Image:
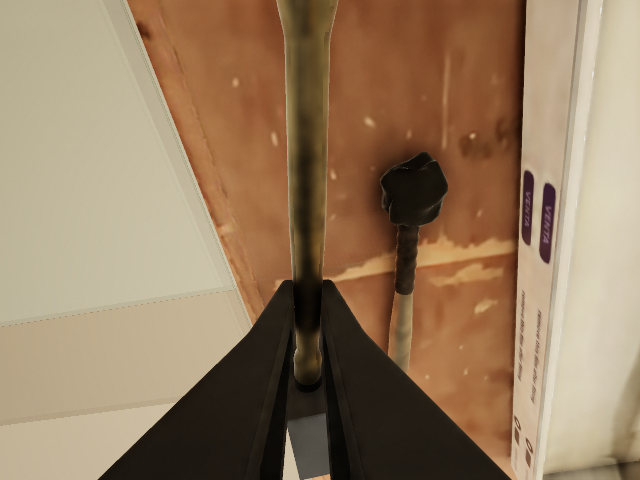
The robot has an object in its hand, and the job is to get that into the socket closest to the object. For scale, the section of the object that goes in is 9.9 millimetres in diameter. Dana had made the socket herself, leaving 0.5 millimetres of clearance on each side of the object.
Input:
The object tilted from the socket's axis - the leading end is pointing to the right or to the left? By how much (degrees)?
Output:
6 degrees left
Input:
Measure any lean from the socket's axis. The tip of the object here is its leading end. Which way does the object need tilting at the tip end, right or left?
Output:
Right
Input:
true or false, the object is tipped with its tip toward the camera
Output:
false
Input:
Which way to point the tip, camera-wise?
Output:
Toward the camera.
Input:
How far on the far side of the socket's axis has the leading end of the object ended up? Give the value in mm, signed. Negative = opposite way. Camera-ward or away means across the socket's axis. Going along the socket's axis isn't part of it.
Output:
0.4
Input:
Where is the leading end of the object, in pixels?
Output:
(307, 374)
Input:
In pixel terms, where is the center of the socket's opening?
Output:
(308, 379)
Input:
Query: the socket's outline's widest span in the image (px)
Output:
30
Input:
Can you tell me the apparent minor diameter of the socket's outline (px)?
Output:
25
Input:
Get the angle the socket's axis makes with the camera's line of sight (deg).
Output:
38
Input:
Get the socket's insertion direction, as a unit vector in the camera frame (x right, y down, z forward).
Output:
[0.09, 0.87, 0.49]
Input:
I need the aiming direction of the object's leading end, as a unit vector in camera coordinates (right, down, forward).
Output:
[-0.02, 0.84, 0.54]
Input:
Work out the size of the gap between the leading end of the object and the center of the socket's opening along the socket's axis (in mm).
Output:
2.7
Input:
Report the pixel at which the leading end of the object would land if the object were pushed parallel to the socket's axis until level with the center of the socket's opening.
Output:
(308, 378)
